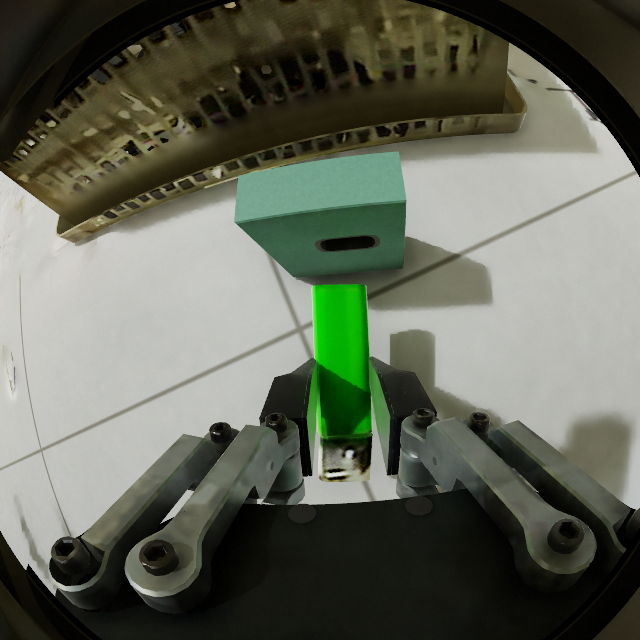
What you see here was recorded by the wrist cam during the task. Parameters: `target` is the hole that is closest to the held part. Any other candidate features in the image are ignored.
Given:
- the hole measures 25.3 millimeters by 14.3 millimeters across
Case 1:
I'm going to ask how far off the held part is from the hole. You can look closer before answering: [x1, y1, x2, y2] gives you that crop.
[160, 60, 550, 450]
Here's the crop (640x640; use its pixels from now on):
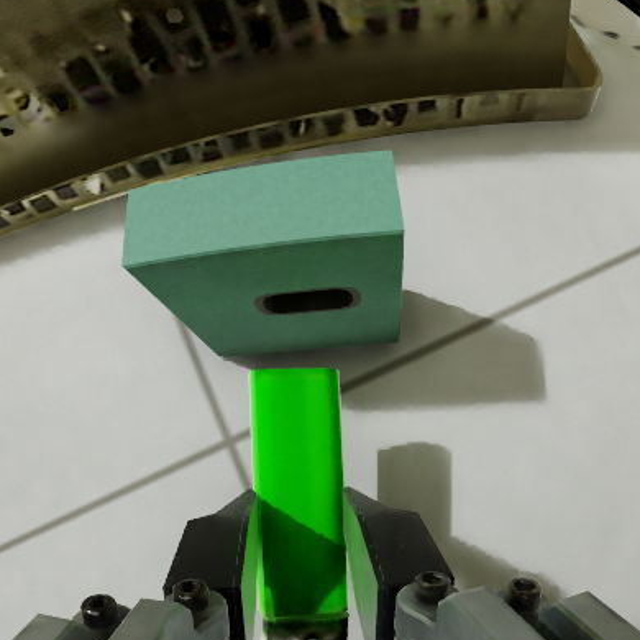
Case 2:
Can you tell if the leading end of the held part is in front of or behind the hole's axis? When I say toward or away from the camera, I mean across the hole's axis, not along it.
In front
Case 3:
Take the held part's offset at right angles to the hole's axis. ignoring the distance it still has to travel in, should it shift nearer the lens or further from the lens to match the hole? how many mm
further from the lens, 6.3 mm
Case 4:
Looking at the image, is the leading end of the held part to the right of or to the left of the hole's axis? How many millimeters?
4.7 mm left
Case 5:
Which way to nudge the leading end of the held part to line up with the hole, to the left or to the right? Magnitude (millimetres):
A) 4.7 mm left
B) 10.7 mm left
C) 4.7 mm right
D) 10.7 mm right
C
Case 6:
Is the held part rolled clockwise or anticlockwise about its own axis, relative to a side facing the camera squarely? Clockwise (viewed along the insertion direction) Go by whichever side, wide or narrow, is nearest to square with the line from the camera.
Clockwise
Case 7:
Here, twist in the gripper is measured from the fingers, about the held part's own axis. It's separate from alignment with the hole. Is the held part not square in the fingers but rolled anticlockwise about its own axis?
No
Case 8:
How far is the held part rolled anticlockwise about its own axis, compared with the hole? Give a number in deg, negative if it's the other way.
-18
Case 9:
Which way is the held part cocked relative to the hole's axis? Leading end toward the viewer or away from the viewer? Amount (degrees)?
6° toward
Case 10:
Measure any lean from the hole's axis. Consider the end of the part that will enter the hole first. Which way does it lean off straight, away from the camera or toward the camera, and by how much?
Toward the camera, 6°
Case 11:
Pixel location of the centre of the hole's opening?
[307, 301]
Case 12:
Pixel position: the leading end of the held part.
[293, 372]
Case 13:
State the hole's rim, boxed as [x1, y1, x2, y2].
[262, 289, 352, 313]
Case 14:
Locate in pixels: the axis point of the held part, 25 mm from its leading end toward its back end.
[297, 469]
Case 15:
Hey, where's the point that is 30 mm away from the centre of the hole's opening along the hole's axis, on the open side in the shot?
[312, 406]
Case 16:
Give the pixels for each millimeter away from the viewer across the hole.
1.4
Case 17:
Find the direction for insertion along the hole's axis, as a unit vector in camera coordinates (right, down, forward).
[-0.02, -0.99, 0.17]
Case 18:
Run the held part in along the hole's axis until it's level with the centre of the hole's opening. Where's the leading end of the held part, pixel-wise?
[290, 293]
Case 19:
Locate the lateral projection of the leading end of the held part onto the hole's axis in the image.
[311, 378]
